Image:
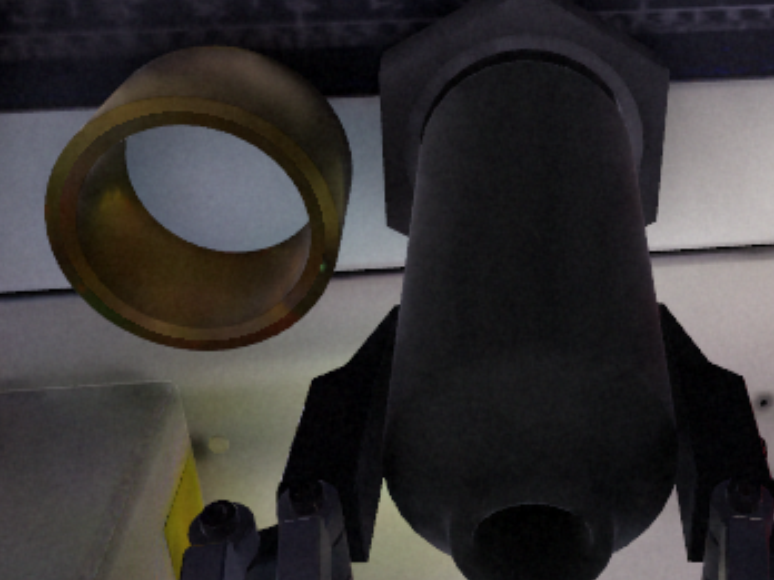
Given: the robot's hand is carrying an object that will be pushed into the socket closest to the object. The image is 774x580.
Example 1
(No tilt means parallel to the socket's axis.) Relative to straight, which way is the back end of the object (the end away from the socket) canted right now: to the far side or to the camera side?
Far side
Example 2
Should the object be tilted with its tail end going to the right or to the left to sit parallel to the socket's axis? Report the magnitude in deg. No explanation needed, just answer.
right, 5°
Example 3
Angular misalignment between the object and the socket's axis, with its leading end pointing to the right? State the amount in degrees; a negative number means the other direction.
5
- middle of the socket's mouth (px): (524, 151)
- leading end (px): (526, 157)
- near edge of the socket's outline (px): (502, 51)
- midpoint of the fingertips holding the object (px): (529, 308)
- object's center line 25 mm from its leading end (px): (527, 198)
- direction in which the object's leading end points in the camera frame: [-0.01, -0.50, 0.87]
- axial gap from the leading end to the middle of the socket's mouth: 3.5 mm
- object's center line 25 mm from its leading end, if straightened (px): (534, 193)
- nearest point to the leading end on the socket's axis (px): (525, 156)
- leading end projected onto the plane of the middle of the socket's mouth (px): (525, 153)
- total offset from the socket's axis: 0.5 mm
